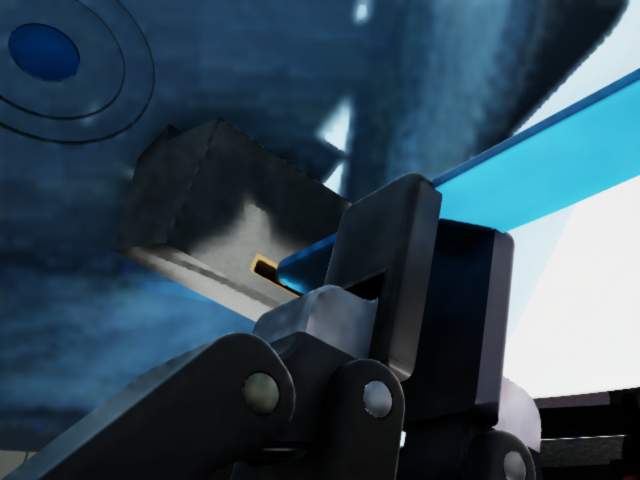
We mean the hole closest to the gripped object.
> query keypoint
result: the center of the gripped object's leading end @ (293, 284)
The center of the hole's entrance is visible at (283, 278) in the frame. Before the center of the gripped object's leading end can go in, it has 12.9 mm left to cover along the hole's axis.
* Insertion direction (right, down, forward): [-0.56, 0.07, 0.82]
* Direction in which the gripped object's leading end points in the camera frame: [-0.57, 0.31, 0.76]
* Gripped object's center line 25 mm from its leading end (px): (358, 253)
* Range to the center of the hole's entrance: 18.9 cm
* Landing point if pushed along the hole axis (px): (266, 285)
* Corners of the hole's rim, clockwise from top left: (259, 255), (312, 284), (306, 300), (253, 271)
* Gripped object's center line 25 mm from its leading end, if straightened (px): (357, 282)
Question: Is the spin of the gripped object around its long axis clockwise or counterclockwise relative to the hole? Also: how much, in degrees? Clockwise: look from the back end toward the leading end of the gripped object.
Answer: 1° clockwise
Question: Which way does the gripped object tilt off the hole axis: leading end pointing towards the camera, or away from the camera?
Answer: Towards
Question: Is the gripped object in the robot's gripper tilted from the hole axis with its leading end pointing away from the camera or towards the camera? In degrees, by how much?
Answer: 3° towards
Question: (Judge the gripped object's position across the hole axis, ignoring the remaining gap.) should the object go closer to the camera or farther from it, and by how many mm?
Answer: farther from the camera, 5.2 mm
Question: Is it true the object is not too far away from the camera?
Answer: Yes
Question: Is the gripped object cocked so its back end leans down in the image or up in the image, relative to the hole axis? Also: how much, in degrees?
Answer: 14° up
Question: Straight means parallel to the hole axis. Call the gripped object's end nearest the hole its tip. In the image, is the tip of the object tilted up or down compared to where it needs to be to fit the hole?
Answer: down
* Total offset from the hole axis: 5.5 mm
